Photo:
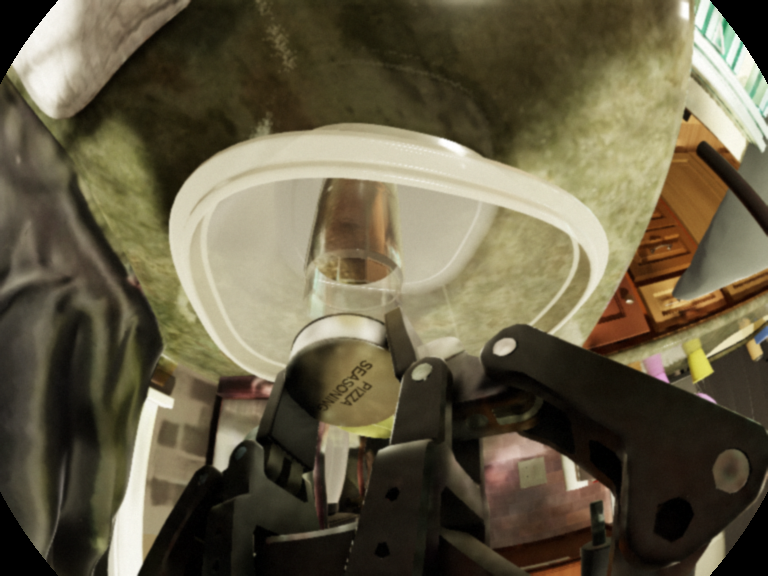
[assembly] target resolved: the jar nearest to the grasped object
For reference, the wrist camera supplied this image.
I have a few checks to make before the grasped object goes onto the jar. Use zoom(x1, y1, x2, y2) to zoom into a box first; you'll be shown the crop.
zoom(250, 230, 460, 440)
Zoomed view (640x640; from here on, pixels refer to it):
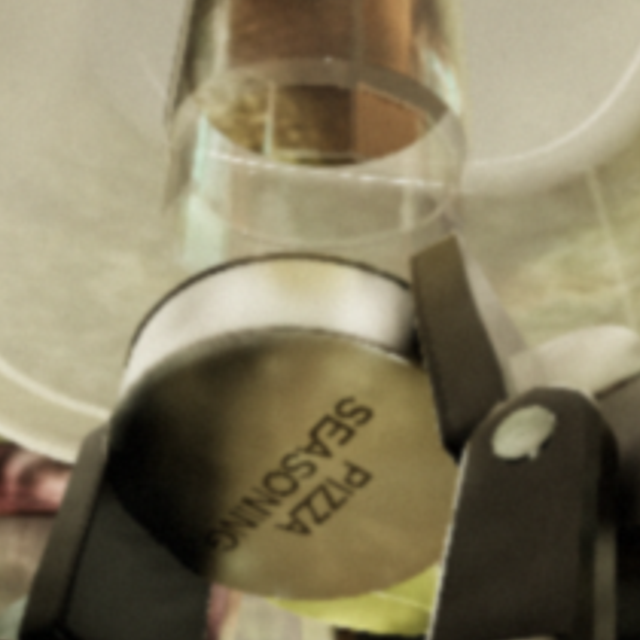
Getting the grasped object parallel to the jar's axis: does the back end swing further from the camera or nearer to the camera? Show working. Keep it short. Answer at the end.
If it were straight, the grasped object would be seen about 68° from end-on
It's seen about 40° from end-on
Its back end leans 68 - 40 = 28° nearer to the camera, so its leading end points further from the camera
Final answer: further
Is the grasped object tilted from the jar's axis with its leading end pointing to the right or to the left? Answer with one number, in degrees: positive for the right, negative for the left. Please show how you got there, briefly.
Leading end at (302, 404)
10 mm back along its center line: (298, 459)
If it were straight, that would be at (299, 481)
The difference has a component of 1.3 px to the left
At about 8.56 px/mm, that's 1.3 / 8.56 = 0.2 mm
Its back end leans asin(0.2 / 10) = 1° that way, so its leading end points to the right
Final answer: 1
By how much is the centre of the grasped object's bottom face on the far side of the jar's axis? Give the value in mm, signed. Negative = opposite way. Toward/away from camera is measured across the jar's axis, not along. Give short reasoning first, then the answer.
Leading end at (302, 404), jar at (312, 244)
Gap along the axis ≈ 17.3 mm
Pushed straight on, it lands at (306, 283)
Its miss has a component of 39.6 px further from the camera
Scale that way ≈ 4.01 px/mm
Offset = 39.6 / 4.01 = 9.9 mm
Final answer: 9.9
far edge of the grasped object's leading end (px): (297, 526)
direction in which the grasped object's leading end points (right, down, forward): [-0.06, -0.43, 0.90]
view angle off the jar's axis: 58 degrees
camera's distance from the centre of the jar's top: 11.3 cm
